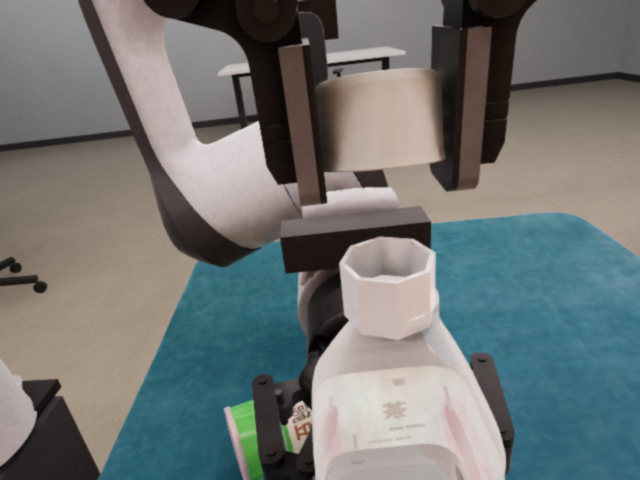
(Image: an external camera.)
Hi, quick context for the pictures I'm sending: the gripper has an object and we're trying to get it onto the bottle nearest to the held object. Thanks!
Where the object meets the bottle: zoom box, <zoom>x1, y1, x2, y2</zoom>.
<zoom>210, 30, 580, 400</zoom>
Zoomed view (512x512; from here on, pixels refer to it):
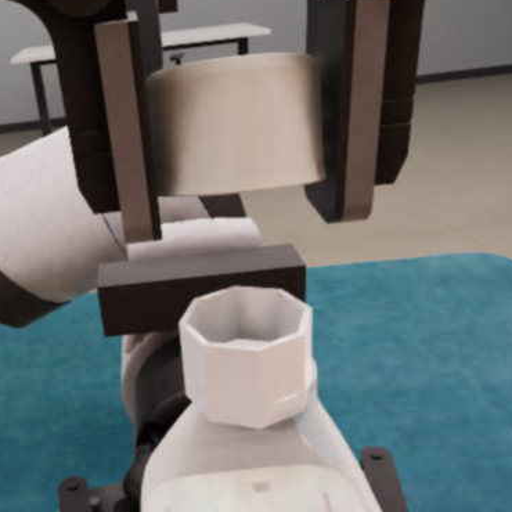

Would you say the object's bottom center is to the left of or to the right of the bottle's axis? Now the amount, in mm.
Left, 0.6 mm

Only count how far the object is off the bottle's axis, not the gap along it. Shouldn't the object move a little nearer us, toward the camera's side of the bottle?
Yes

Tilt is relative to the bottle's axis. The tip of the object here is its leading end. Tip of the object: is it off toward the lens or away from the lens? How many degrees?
Toward the lens, 13°

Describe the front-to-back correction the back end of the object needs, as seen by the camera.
Leaning toward the camera

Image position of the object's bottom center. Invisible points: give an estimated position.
(237, 186)

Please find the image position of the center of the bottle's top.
(245, 315)

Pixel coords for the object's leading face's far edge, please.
(237, 180)

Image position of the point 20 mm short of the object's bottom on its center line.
(229, 74)

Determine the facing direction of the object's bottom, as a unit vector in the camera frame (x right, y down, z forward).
[0.10, 0.97, 0.23]

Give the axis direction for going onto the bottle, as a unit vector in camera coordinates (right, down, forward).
[0.10, 0.89, 0.45]

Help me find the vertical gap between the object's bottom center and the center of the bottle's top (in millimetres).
25.0 mm

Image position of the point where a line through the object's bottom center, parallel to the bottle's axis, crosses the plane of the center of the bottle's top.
(241, 303)

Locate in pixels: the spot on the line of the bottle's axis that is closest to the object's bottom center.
(240, 194)
